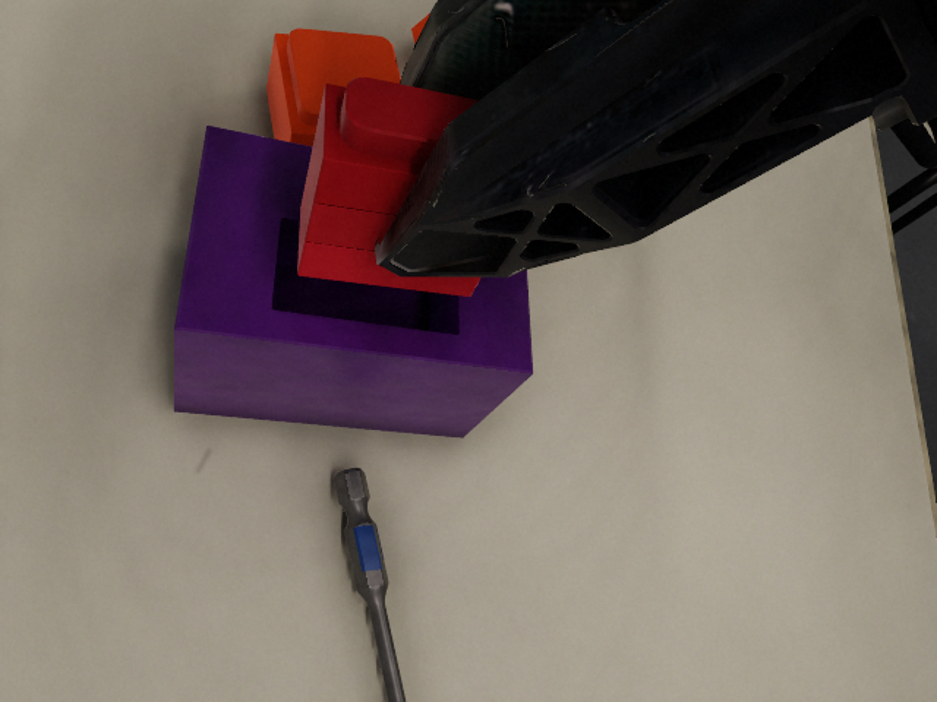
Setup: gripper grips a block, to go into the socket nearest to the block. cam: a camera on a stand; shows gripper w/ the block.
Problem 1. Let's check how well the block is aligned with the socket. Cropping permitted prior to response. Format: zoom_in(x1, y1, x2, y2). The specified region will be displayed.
zoom_in(220, 0, 600, 380)
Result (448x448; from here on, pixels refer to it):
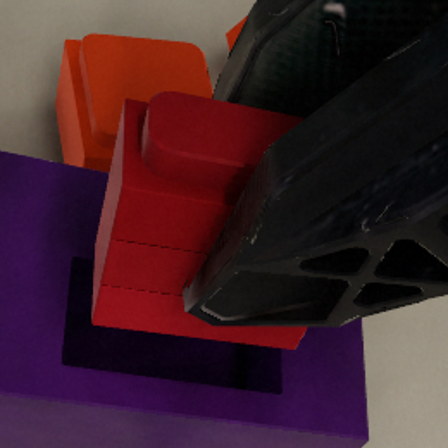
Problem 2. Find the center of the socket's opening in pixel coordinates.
(178, 326)
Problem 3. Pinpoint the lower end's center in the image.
(196, 297)
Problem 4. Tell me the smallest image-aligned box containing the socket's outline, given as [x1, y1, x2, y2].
[60, 256, 282, 395]
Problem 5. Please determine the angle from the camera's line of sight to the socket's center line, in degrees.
32
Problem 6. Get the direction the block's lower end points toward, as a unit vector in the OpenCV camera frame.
[-0.31, 0.49, 0.81]
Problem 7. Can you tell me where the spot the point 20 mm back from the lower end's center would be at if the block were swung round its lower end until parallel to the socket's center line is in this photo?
(231, 221)
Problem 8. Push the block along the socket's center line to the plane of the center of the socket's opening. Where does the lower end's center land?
(182, 326)
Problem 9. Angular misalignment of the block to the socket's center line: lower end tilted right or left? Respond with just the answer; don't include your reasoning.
right
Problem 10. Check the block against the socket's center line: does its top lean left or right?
left
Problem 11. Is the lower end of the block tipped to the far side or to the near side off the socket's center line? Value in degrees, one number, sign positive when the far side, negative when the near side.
-5
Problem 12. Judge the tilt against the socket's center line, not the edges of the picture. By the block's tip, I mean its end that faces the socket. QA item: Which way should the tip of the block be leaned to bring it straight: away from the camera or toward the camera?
The tip should be leaned 5° away from the camera.
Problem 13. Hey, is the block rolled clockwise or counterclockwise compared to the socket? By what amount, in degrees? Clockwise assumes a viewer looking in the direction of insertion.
1 degree counterclockwise
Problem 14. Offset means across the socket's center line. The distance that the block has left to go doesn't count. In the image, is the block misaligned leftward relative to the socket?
No
